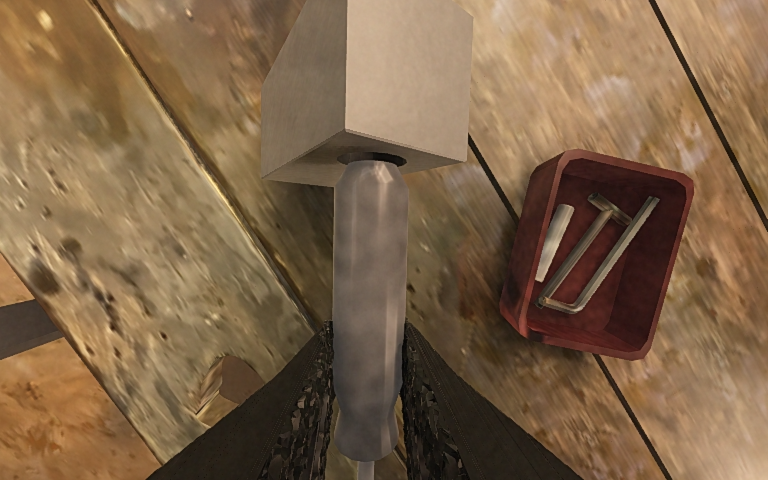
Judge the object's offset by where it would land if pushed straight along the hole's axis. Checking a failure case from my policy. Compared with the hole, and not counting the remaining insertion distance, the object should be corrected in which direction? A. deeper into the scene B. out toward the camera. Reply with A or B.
A

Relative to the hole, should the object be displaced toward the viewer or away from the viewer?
Away from the viewer
